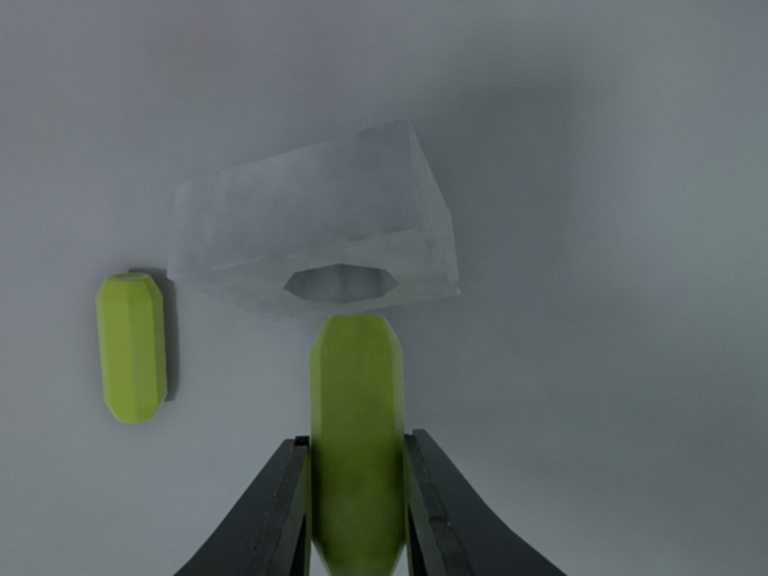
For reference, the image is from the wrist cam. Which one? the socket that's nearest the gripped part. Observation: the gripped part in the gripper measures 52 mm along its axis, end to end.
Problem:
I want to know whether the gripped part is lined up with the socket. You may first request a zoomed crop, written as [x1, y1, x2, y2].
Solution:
[110, 146, 540, 576]
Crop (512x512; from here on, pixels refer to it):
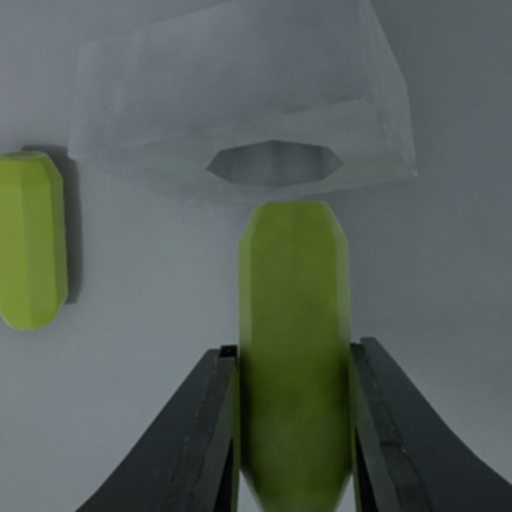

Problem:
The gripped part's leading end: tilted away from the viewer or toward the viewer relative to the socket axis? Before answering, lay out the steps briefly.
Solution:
If it were straight, the gripped part would be seen about 74° from end-on
It's seen about 86° from end-on
Its rear end leans 86 - 74 = 12° away from the viewer, so its leading end points toward the viewer
=> toward

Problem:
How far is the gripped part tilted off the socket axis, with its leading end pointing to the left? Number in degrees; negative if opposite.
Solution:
-1

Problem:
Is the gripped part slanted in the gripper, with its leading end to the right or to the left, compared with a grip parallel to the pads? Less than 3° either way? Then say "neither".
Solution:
neither

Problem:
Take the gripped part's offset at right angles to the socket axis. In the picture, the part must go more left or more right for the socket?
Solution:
More left

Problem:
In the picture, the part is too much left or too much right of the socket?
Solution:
Too much right

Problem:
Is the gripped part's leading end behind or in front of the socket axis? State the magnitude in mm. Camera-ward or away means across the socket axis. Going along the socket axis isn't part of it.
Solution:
4.5 mm behind

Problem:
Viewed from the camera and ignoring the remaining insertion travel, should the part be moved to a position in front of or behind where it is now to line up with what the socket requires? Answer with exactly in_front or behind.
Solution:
in_front

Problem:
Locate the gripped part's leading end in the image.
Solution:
(292, 203)

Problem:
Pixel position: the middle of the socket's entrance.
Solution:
(276, 166)

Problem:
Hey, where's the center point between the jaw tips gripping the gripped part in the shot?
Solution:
(293, 371)

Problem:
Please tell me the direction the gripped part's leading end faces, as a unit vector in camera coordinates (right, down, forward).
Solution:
[-0.03, -0.99, 0.14]

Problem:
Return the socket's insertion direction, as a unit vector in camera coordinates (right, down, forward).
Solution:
[-0.06, -0.94, 0.33]

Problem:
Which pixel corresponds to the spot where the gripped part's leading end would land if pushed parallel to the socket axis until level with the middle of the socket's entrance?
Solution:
(291, 174)

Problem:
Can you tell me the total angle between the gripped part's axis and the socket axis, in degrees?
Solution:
11
